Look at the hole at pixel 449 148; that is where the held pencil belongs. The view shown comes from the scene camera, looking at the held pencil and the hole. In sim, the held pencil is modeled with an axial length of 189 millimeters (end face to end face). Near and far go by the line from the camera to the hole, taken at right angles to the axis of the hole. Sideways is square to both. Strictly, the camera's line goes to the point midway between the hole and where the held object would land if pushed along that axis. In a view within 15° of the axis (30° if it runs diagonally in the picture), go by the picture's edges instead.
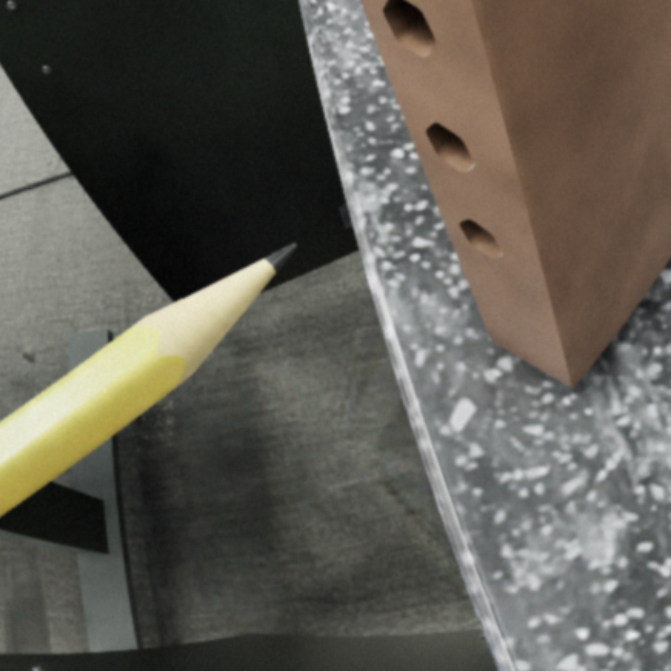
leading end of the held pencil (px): [295, 244]
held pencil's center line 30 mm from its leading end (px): [57, 428]
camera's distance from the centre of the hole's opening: 8.2 cm
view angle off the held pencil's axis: 75°
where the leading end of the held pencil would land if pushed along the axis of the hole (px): [454, 108]
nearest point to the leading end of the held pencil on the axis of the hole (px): [305, 275]

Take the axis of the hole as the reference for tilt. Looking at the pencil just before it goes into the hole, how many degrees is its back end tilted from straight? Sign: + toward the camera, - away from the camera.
+5°

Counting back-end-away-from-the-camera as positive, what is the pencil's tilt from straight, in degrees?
-5 degrees

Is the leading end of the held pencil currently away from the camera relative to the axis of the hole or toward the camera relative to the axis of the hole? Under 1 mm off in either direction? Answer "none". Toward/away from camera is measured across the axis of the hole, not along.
toward

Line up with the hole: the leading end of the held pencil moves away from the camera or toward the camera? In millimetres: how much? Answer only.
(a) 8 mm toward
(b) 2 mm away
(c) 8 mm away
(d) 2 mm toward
c

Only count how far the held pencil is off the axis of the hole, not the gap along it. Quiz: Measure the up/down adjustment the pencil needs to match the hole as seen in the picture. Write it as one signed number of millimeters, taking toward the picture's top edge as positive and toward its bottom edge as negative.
-3 mm

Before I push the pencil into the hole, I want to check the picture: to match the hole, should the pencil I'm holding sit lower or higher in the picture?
lower

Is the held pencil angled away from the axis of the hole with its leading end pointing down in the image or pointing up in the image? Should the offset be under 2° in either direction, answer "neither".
neither
